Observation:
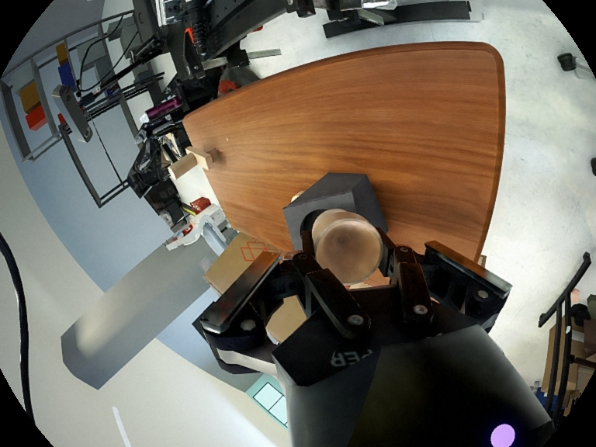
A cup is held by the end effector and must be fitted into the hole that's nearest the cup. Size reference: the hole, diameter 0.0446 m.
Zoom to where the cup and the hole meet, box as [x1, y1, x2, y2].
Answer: [290, 150, 400, 260]
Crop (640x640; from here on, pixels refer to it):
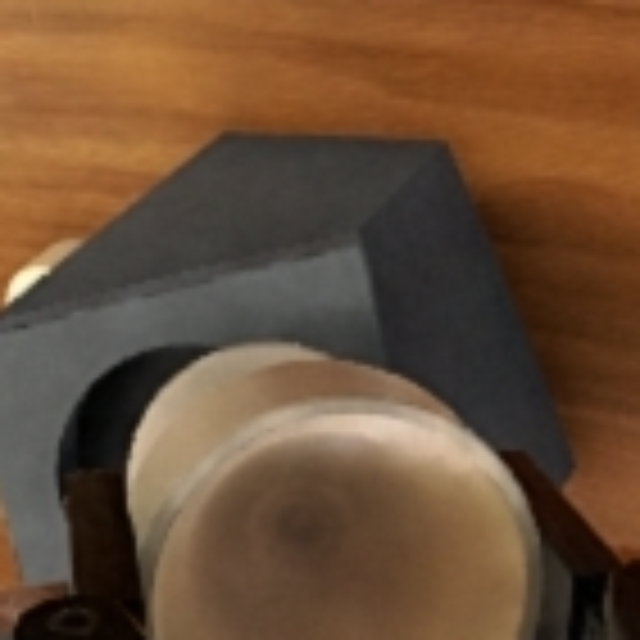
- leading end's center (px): (264, 474)
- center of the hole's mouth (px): (190, 477)
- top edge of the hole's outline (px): (193, 343)
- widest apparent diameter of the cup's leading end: 272 px
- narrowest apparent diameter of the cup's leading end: 259 px

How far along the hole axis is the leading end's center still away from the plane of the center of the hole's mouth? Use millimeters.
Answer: Can't tell exactly from this far: probably 14 to 37 mm. A closer look would settle it.

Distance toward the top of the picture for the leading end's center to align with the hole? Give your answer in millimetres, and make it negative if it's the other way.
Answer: -5.7

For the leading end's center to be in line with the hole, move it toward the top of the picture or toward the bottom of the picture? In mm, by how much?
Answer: down, 5.7 mm
